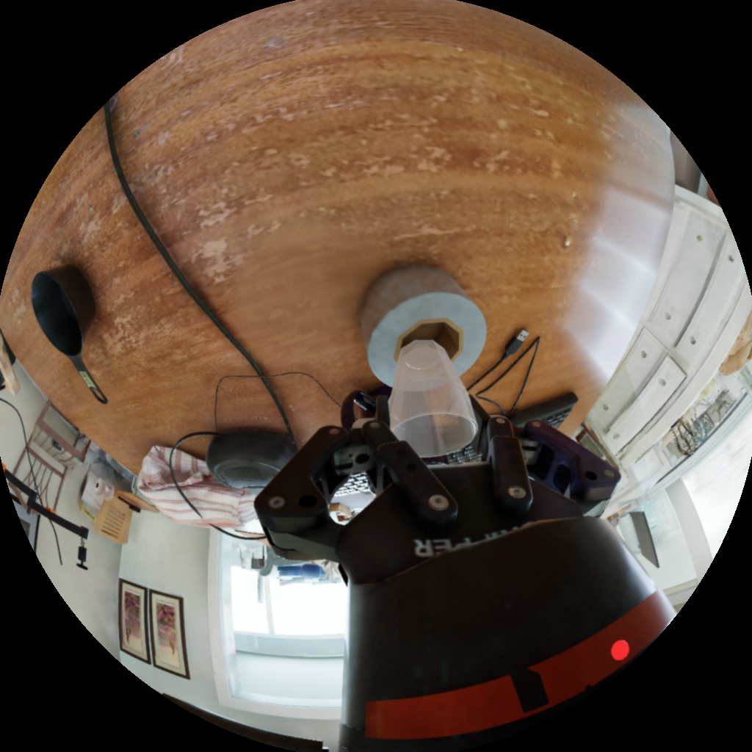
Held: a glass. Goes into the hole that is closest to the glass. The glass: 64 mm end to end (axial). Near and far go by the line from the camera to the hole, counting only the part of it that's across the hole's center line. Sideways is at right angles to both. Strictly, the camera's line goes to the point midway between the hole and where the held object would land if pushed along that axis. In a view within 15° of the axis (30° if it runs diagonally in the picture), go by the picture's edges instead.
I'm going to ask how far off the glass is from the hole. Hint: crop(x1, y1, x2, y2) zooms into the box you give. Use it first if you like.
crop(330, 300, 530, 500)
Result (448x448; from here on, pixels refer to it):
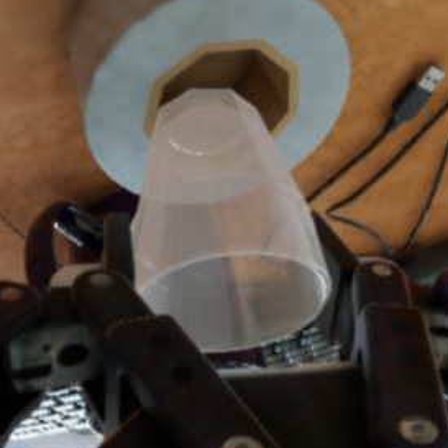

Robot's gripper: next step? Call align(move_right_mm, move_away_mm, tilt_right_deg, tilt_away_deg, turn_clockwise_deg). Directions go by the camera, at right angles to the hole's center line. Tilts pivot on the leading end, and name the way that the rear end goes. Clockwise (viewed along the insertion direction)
align(7.9, 4.4, 9, 1, 0)
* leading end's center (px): (205, 126)
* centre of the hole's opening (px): (224, 108)
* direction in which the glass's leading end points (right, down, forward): [0.01, -0.74, 0.67]
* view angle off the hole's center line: 43°
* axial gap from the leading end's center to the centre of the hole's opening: 8.7 mm
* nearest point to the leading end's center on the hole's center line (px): (232, 125)
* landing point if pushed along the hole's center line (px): (198, 109)
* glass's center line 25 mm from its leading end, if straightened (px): (228, 184)
